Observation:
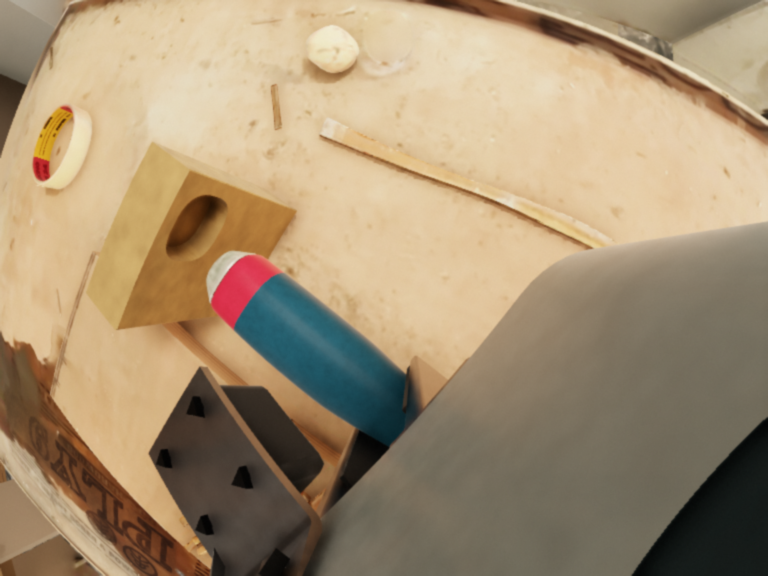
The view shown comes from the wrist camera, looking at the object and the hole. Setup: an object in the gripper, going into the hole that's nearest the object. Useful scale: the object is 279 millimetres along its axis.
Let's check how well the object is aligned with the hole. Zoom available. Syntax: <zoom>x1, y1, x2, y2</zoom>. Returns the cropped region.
<zoom>110, 130, 450, 470</zoom>
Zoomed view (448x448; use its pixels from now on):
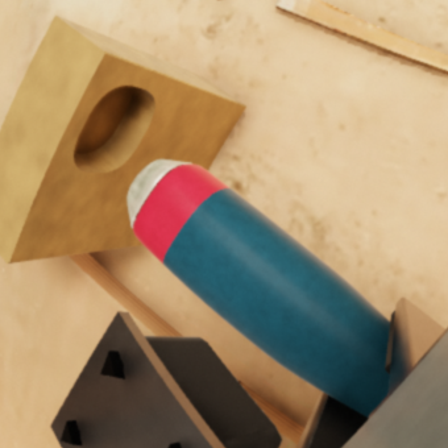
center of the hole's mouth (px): (115, 131)
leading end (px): (144, 179)
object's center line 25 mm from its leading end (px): (198, 227)
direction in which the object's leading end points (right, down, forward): [-0.78, -0.62, 0.02]
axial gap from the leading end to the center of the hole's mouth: 2.06 cm
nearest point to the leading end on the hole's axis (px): (154, 162)
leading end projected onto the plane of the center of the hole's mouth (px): (106, 146)

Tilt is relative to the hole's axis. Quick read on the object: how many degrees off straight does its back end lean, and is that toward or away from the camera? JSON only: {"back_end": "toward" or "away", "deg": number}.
{"back_end": "away", "deg": 9}

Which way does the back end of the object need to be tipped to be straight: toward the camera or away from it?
The back end needs to be tipped toward the camera.

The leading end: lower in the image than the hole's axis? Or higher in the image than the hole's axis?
lower

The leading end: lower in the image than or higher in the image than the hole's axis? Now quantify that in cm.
0.62 cm lower

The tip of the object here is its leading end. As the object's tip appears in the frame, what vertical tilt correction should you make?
Tip tilted down

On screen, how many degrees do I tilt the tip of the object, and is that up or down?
2°, down
